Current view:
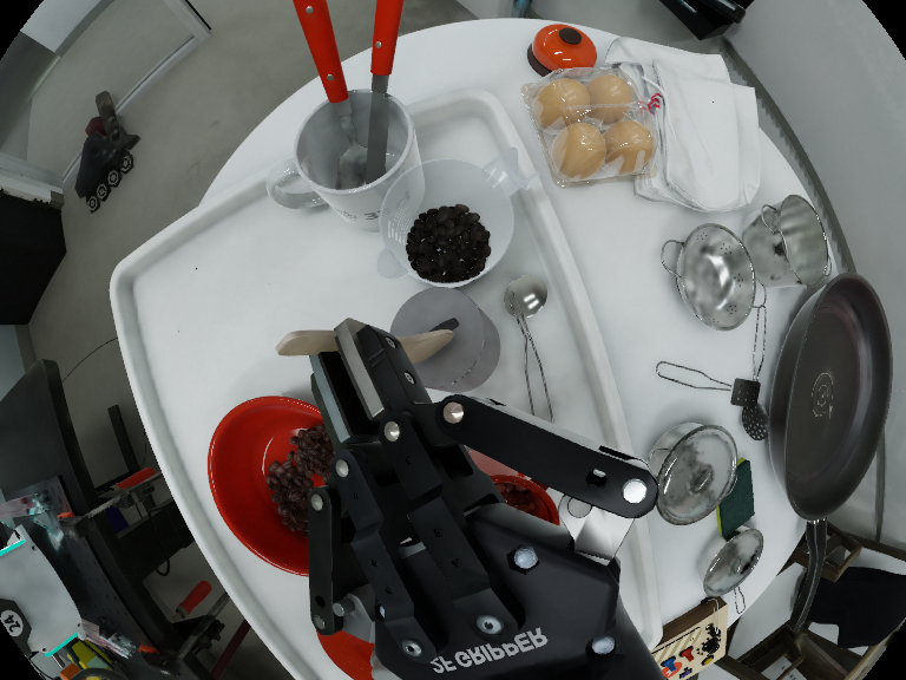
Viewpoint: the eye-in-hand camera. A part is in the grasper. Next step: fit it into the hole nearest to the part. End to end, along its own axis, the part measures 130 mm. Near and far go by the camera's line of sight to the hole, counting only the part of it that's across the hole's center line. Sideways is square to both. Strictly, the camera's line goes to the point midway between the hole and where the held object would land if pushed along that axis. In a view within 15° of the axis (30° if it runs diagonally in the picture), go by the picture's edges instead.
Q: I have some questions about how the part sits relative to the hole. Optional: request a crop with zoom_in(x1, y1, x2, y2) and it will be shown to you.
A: zoom_in(390, 290, 520, 420)
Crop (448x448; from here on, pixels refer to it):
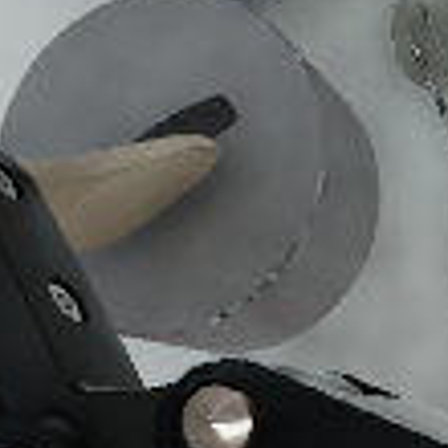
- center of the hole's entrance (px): (150, 157)
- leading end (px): (173, 194)
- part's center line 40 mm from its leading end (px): (72, 191)
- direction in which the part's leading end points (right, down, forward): [0.34, 0.03, 0.94]
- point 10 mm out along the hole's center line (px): (128, 145)
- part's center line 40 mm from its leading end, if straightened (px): (74, 145)

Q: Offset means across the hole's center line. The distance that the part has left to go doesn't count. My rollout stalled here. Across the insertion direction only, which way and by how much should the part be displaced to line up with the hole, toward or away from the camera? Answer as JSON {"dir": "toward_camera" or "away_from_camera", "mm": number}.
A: {"dir": "away_from_camera", "mm": 8}

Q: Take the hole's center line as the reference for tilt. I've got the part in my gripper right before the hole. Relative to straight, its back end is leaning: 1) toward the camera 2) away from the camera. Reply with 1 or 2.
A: 1

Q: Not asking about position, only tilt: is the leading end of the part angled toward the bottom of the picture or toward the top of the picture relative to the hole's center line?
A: up

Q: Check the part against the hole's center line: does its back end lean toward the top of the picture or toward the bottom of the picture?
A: down
